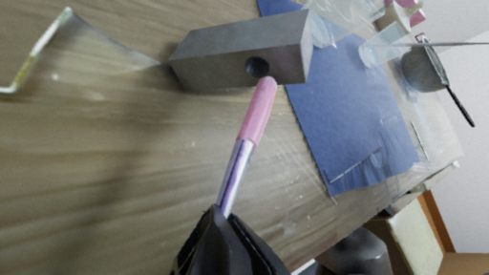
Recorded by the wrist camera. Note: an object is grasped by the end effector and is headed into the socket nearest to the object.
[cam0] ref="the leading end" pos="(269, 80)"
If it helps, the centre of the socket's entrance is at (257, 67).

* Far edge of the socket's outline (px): (254, 76)
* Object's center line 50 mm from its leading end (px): (241, 156)
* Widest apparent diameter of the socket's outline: 26 px
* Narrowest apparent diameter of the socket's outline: 21 px
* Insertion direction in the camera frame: [0.27, -0.77, 0.57]
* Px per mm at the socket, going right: 1.8
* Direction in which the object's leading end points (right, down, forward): [0.29, -0.78, 0.55]
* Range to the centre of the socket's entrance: 13.9 cm
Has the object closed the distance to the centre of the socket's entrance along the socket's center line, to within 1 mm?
No
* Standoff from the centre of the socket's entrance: 5 mm
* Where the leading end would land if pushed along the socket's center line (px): (271, 74)
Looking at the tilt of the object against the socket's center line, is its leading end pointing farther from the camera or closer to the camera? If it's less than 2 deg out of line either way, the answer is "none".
none
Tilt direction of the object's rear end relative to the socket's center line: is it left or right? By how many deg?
Left, 1.1 deg
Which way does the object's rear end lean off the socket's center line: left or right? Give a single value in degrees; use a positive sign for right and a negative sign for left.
-1.1
